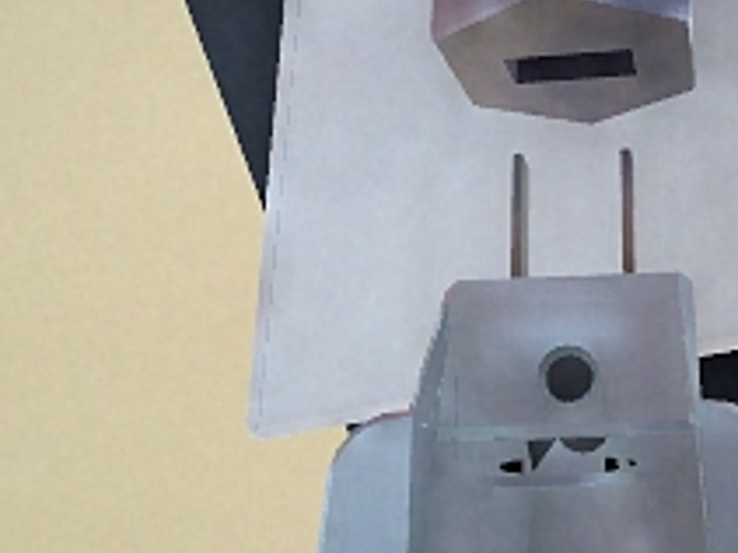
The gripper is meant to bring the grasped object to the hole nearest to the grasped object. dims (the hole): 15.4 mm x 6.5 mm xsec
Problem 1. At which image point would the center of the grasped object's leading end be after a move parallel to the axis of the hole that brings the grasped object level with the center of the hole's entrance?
(573, 69)
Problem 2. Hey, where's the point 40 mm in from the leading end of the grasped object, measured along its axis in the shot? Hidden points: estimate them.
(576, 507)
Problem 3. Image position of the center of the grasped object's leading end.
(574, 158)
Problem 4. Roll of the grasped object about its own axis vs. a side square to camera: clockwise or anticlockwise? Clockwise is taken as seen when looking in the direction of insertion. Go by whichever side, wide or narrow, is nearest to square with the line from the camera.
anticlockwise
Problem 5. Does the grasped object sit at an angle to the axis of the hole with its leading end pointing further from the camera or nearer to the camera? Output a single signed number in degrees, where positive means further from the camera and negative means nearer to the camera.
+2
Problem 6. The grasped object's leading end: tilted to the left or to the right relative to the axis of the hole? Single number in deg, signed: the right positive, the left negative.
0
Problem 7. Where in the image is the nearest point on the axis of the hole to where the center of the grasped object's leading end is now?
(572, 157)
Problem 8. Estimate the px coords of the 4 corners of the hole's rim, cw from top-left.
(503, 59), (631, 49), (636, 75), (515, 84)
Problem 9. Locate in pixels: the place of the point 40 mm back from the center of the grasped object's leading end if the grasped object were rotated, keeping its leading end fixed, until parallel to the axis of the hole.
(577, 508)
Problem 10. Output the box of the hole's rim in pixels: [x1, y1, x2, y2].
[503, 49, 636, 84]
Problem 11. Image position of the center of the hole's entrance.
(571, 67)
